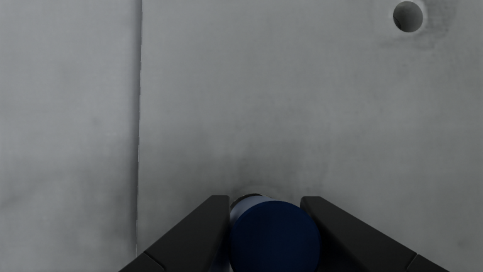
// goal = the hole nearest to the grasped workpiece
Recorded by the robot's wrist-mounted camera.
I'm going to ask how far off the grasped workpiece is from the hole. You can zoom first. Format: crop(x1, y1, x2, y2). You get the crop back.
crop(200, 92, 380, 272)
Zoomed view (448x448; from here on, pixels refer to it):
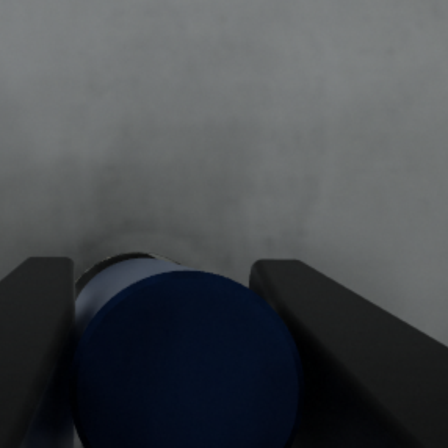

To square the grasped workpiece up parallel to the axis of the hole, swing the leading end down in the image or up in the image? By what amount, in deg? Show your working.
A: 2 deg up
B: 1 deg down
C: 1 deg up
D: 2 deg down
Leading end at (143, 334)
30 mm back along its center line: (165, 362)
If it were straight, that would be at (210, 375)
The difference has a component of 14.2 px up in the image
At about 12.34 px/mm, that's 14.2 / 12.34 = 1.2 mm
Its rear end leans asin(1.2 / 30) = 2° that way, so its leading end points down in the image
Answer: A

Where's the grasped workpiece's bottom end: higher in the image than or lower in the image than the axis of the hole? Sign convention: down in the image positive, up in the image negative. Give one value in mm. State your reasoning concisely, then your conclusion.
Leading end at (143, 334), hole at (137, 334)
Gap along the axis ≈ 2.0 mm
Pushed straight in, it lands at (140, 332)
Its miss has a component of 2.0 px up in the image
Scale that way ≈ 9.47 px/mm
Offset = 2.0 / 9.47 = 0.2 mm
Answer: -0.2

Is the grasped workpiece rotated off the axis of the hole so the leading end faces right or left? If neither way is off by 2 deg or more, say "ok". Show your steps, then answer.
Leading end at (143, 334)
30 mm back along its center line: (165, 362)
If it were straight, that would be at (210, 375)
The difference has a component of 44.1 px left
At about 11.95 px/mm, that's 44.1 / 11.95 = 3.7 mm
Its rear end leans asin(3.7 / 30) = 7° that way, so its leading end points right
Answer: right

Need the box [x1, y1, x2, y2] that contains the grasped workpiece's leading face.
[67, 257, 219, 411]

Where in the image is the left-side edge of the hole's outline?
(56, 335)

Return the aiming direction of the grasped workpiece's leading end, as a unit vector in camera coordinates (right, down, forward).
[-0.03, 0.10, 0.99]

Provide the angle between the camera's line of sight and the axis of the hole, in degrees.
12

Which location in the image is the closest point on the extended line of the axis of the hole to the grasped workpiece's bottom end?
(141, 336)
